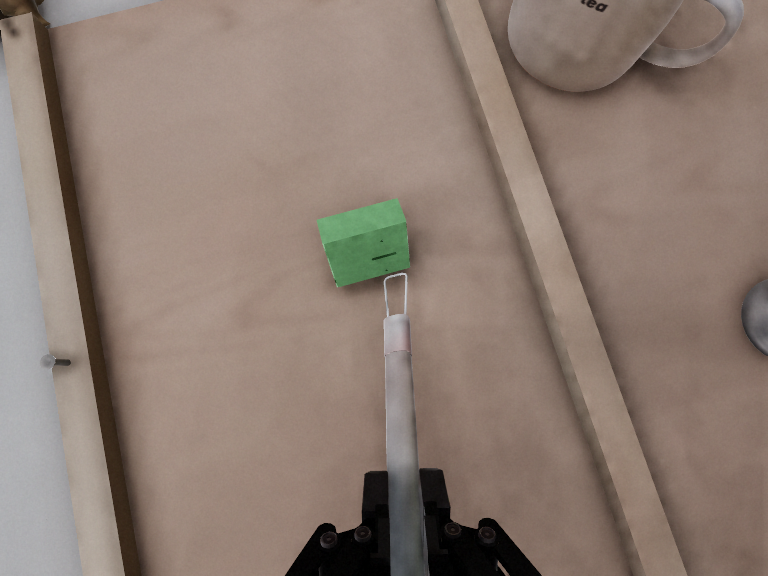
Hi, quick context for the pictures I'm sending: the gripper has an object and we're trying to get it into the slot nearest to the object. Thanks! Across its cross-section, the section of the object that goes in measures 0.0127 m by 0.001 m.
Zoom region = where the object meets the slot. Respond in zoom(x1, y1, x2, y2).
zoom(350, 230, 470, 350)
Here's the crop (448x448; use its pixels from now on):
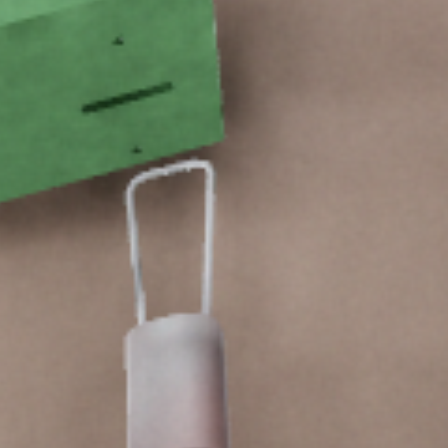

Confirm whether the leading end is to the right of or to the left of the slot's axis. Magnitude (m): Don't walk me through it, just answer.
Right, 0.002 m

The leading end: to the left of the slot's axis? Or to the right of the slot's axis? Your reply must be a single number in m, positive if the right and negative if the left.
0.002

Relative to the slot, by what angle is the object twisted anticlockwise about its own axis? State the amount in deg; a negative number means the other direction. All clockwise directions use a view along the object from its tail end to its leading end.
14

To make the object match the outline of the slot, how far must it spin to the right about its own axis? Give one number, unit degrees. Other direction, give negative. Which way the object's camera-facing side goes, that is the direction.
14

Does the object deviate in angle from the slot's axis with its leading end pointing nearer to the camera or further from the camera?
Further

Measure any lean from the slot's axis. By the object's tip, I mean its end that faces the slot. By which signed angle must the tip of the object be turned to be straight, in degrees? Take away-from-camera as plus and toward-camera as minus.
-9°

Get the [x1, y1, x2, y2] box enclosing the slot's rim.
[80, 80, 175, 115]

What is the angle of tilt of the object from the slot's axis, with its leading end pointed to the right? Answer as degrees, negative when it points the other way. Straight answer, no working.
12

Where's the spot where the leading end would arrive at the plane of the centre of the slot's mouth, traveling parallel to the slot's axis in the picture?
(141, 85)

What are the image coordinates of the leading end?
(169, 166)

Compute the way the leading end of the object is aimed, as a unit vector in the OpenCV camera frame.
[-0.02, -0.77, 0.64]

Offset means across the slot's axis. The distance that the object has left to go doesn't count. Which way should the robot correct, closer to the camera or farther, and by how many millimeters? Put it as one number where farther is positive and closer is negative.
+2 mm

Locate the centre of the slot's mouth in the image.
(128, 97)
